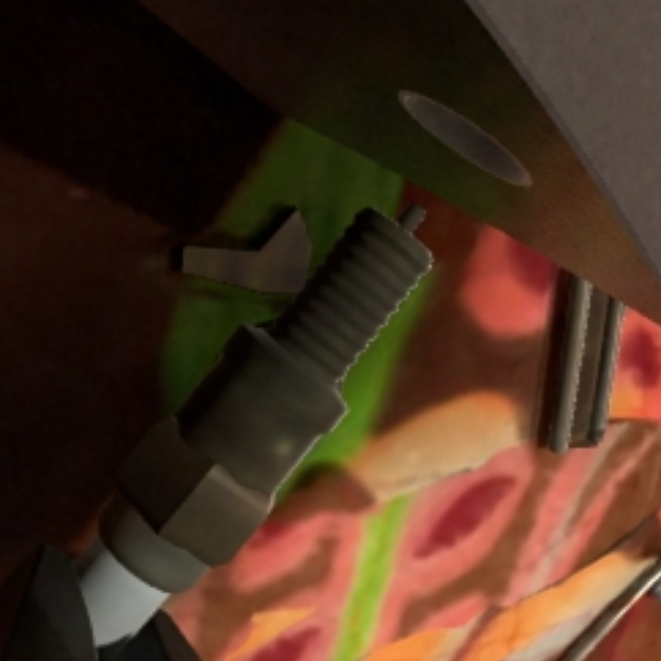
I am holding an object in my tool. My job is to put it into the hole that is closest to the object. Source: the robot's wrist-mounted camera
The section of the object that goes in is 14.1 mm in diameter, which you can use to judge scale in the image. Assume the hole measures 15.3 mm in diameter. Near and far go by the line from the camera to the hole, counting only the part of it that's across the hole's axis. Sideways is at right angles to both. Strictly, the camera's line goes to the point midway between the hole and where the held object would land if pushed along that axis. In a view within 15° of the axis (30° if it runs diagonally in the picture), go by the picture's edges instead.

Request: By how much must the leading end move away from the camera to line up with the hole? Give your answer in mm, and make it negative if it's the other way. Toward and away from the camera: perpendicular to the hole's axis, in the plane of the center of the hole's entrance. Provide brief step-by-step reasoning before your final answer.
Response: Leading end at (419, 207), hole at (464, 139)
Gap along the axis ≈ 9.4 mm
Pushed straight in, it lands at (468, 131)
Its miss has a component of 8.9 px nearer to the camera
Scale that way ≈ 1.98 px/mm
Offset = 8.9 / 1.98 = 4.5 mm
Answer: 4.5

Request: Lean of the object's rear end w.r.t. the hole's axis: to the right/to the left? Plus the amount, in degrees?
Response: Left, 3°

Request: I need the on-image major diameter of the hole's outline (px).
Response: 147 px

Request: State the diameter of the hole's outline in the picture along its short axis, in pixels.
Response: 30 px

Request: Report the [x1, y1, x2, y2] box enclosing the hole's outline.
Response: [403, 95, 526, 182]

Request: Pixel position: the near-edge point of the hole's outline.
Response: (473, 125)

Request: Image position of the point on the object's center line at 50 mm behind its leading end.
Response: (119, 583)

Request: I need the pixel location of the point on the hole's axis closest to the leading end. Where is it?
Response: (416, 212)
